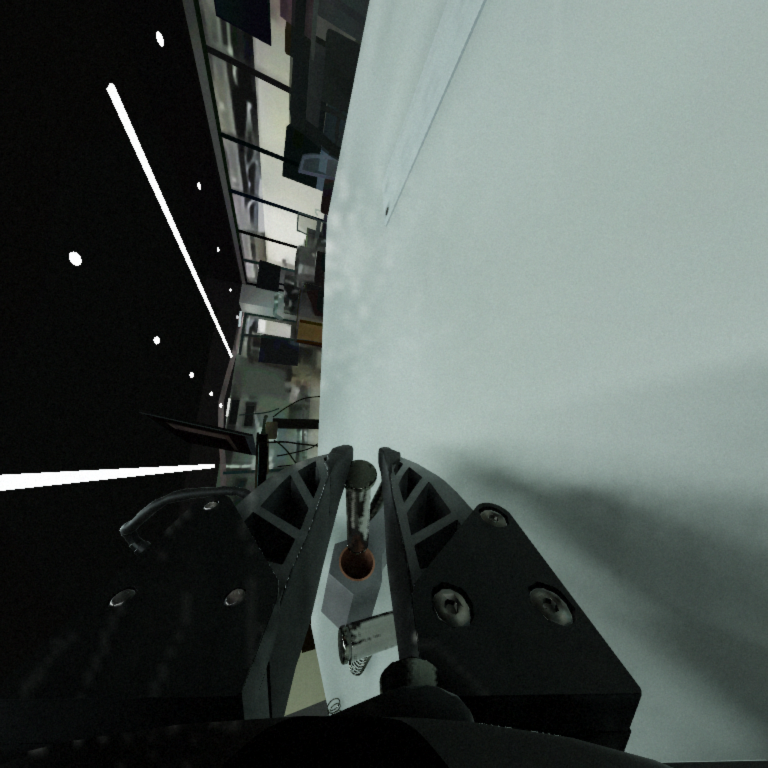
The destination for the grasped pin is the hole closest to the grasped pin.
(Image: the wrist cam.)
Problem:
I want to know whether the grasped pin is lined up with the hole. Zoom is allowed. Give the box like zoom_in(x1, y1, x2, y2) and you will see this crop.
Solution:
zoom_in(290, 460, 420, 590)
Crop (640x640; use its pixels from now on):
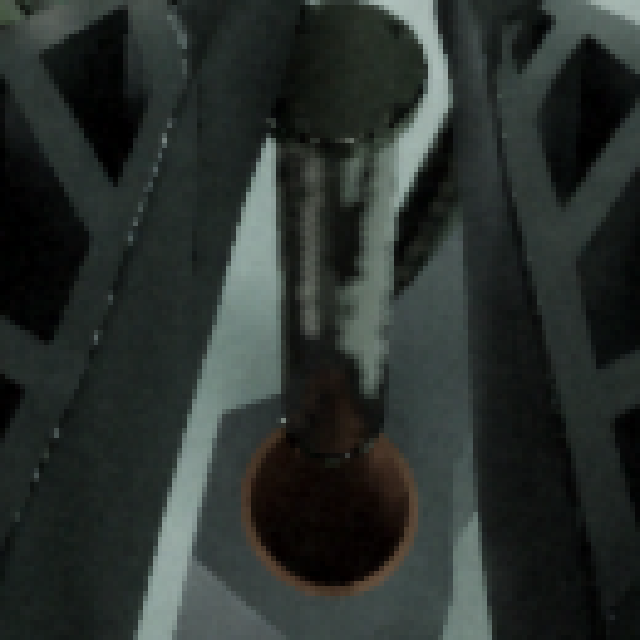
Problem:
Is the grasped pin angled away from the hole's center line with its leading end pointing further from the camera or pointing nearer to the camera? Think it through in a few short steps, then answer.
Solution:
Leading end at [333, 413]
50 mm back along its center line: [337, 125]
If it were straight, that would be at [417, 55]
The difference has a component of 74.8 px nearer to the camera
At about 6.97 px/mm, that's 74.8 / 6.97 = 10.7 mm
Its rear end leans asin(10.7 / 50) = 12° that way, so its leading end points further from the camera
So: Further
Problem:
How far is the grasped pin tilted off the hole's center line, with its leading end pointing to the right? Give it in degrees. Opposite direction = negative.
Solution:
+7
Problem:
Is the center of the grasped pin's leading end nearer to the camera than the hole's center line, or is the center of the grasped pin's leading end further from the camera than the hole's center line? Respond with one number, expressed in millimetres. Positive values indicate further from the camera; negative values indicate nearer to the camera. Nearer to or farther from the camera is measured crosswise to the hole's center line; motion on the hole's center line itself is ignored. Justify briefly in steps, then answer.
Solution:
Leading end at [333, 413], hole at [330, 499]
Gap along the axis ≈ 4.0 mm
Pushed straight in, it lands at [328, 438]
Its miss has a component of 57.6 px further from the camera
Scale that way ≈ 8.72 px/mm
Offset = 57.6 / 8.72 = 6.6 mm
So: +6.6
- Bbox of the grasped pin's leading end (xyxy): [281, 360, 385, 471]
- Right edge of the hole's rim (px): [407, 520]
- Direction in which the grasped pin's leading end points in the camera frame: [-0.06, 0.87, 0.49]
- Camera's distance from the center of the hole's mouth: 16.3 cm
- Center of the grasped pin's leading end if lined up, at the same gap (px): [336, 473]
